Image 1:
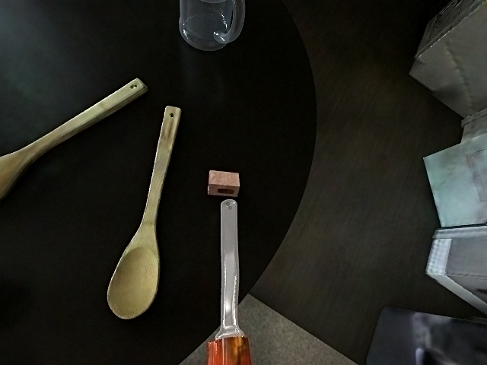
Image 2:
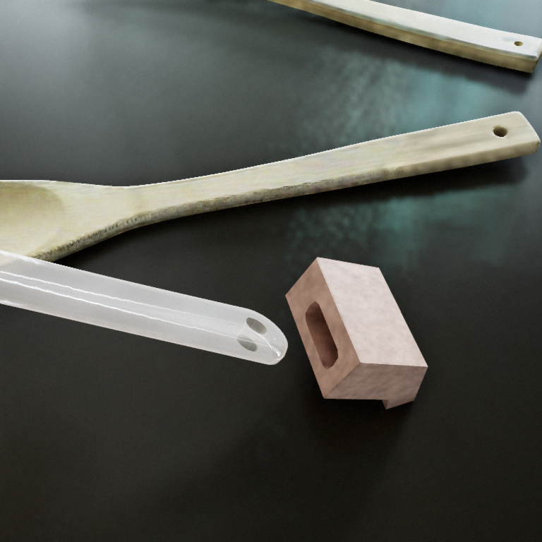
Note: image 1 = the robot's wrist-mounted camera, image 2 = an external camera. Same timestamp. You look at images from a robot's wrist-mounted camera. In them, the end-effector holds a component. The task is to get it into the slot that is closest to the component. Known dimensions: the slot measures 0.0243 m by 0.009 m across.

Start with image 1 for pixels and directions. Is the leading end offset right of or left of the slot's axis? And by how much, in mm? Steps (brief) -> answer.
Leading end at (228, 200), slot at (225, 191)
Gap along the axis ≈ 18.0 mm
Pushed straight in, it lands at (228, 191)
Its miss has a component of 2.9 px right
Scale that way ≈ 0.7 px/mm
Offset = 2.9 / 0.7 = 4.1 mm
Answer: Right, 4.1 mm
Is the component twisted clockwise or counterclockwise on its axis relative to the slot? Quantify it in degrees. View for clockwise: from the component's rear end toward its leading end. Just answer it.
Counterclockwise, 16 degrees
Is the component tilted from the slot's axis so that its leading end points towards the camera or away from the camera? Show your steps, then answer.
If it were straight, the component would be seen about 46° from end-on
It's seen about 39° from end-on
Its rear end leans 46 - 39 = 7° towards the camera, so its leading end points away from the camera
Answer: Away
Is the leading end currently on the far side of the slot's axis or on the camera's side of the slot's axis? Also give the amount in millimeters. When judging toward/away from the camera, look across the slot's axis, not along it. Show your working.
Image 1: leading end at (228, 200), slot at (225, 191)
Image 2: leading end at (281, 340), slot at (320, 334)
Let g be the gap along the axis, d the offset away from image 1's camera, and s the offset to the right in image 1
s ≈ 4.2 mm
In image 1 it looks 12.6 mm out along the axis: 0.69 g + 0.72 d - 0.01 s = 12.6
In image 2 it looks 3.0 mm across the axis (down is positive): 0.74 d + 0.68 s = 3.0
Solving: g = 18.1 mm, d = 0.2 mm
Answer: Far side, 0.2 mm
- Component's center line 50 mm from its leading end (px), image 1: (229, 226)
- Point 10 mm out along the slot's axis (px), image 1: (225, 196)
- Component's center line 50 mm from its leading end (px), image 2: (141, 311)
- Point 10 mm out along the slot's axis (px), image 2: (297, 332)
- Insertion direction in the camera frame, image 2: [0.82, 0.12, 0.56]
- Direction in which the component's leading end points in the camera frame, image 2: [0.76, 0.22, 0.61]
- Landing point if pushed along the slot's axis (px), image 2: (325, 344)
